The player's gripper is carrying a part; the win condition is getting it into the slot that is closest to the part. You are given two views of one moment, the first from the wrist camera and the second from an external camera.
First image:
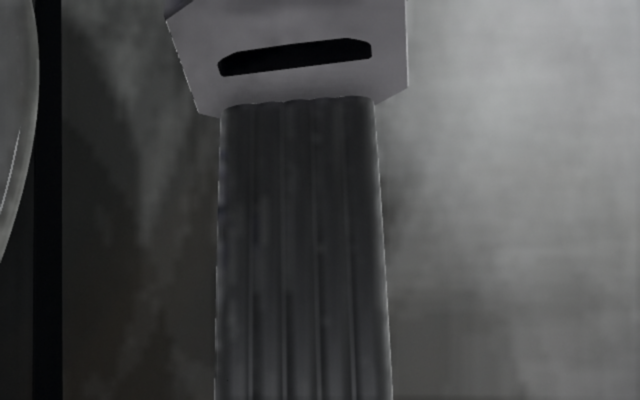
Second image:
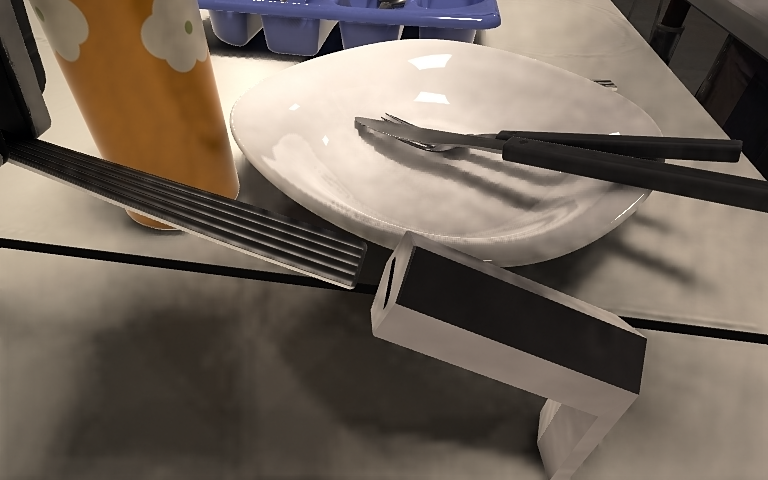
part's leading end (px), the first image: (297, 100)
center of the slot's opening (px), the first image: (293, 56)
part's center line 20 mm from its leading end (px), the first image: (301, 300)
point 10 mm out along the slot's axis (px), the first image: (297, 130)
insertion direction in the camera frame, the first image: [-0.06, -0.80, 0.60]
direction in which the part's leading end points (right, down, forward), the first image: [-0.03, -0.86, 0.50]
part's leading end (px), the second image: (362, 265)
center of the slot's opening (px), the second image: (390, 280)
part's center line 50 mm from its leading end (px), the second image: (149, 195)
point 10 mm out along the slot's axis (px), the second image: (350, 265)
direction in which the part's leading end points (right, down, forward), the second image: [0.95, 0.32, 0.06]
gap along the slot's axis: 7.7 mm
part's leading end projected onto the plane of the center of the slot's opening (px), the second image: (392, 277)
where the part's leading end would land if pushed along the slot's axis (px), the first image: (294, 44)
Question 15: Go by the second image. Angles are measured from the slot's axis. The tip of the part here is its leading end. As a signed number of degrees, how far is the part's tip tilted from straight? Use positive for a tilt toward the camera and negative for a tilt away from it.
+6°
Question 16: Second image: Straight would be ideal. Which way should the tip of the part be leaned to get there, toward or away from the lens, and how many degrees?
Away from the lens, 6°
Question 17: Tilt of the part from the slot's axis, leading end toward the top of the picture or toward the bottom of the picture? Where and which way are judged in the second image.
up
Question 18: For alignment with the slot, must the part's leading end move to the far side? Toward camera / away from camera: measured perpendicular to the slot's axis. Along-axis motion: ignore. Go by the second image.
yes
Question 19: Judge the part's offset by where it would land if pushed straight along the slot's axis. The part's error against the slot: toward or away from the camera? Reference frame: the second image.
Toward
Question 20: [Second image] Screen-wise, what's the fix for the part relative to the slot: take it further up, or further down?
Take it further down on the screen.
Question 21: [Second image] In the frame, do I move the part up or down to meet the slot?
down
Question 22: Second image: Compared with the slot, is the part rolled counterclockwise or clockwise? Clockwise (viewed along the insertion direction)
clockwise
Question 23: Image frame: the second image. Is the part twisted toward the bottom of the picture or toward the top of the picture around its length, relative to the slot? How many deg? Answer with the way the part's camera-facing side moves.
down, 2°
